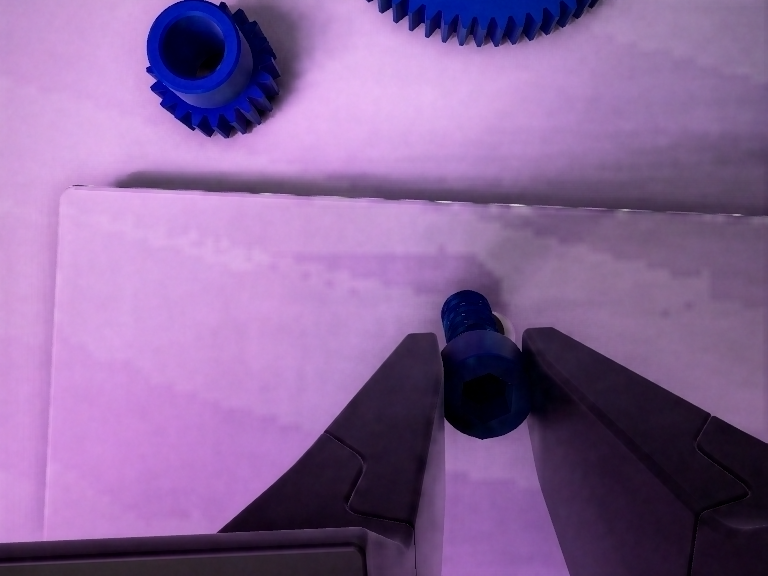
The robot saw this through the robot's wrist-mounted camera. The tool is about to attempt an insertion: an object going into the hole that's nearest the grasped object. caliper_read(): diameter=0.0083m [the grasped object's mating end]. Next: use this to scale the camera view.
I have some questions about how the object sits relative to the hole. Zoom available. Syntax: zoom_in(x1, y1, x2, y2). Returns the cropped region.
zoom_in(380, 240, 570, 430)
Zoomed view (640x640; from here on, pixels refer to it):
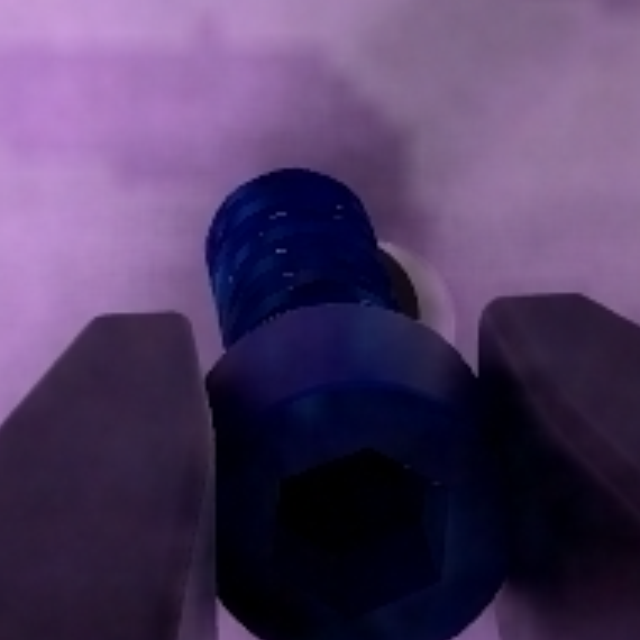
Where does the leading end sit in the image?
[288, 241]
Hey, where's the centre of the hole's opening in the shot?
[362, 331]
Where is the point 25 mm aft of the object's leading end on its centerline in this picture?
[345, 488]
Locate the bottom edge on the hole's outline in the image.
[362, 422]
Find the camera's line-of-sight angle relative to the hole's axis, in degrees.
6°
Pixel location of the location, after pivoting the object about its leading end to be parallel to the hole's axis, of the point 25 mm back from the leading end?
[331, 258]
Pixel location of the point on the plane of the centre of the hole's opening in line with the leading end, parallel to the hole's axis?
[283, 240]
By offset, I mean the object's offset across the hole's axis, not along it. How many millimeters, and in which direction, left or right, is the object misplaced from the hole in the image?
3.9 mm, left
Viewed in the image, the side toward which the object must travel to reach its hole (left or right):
Right
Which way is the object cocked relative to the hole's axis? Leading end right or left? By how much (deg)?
Left, 2°
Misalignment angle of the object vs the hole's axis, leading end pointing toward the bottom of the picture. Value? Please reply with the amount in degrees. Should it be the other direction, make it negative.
-22
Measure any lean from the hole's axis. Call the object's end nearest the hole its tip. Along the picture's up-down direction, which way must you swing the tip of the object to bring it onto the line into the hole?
Downward
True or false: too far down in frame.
False
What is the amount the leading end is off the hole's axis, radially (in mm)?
6.1 mm
